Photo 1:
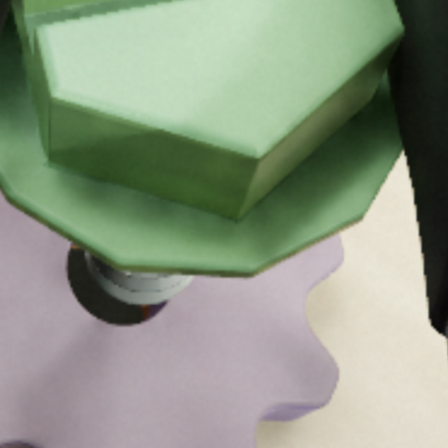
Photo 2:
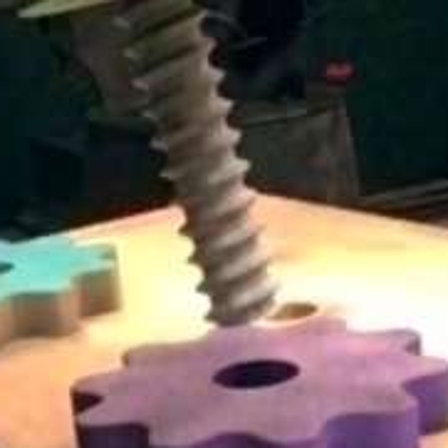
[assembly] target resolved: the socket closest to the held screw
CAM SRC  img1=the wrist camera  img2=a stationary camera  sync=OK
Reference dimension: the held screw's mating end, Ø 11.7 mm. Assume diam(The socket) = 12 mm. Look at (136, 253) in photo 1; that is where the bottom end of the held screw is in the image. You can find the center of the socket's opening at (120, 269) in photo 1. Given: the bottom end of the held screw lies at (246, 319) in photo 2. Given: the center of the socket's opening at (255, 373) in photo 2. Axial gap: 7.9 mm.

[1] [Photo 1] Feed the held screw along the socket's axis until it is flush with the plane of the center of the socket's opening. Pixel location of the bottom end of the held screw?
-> (117, 273)
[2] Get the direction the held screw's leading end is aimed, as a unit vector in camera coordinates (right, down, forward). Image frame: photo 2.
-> [0.28, 0.93, 0.24]
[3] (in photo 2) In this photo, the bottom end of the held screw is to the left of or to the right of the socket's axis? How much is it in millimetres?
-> left, 0.6 mm
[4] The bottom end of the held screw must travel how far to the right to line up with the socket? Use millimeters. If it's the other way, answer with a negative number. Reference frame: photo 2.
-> 0.6
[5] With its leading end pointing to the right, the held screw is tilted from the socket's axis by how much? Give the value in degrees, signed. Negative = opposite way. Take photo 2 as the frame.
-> 10
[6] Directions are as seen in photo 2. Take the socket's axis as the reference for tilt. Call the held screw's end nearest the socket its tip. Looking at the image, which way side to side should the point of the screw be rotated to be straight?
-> Left
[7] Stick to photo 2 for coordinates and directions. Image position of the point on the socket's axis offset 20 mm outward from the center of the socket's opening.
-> (240, 230)
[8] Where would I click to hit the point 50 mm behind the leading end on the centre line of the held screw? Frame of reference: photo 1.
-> (183, 25)
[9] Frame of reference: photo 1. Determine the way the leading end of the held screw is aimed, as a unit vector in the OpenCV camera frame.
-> [0.01, 0.46, 0.89]
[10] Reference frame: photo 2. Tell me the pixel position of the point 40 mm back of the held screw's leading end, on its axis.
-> (160, 23)
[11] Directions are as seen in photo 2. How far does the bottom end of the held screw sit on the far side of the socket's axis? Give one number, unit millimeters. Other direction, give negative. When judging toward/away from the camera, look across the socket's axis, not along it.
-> -0.3
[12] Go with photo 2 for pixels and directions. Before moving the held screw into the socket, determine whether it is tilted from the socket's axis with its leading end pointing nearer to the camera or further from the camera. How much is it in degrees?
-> nearer, 7 degrees
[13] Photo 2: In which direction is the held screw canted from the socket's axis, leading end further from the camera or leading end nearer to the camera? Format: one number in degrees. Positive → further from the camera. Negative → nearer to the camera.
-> -7
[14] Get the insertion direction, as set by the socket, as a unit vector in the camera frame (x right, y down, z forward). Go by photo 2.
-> [0.10, 0.93, 0.36]
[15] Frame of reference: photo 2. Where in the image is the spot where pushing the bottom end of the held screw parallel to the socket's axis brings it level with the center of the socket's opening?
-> (251, 374)
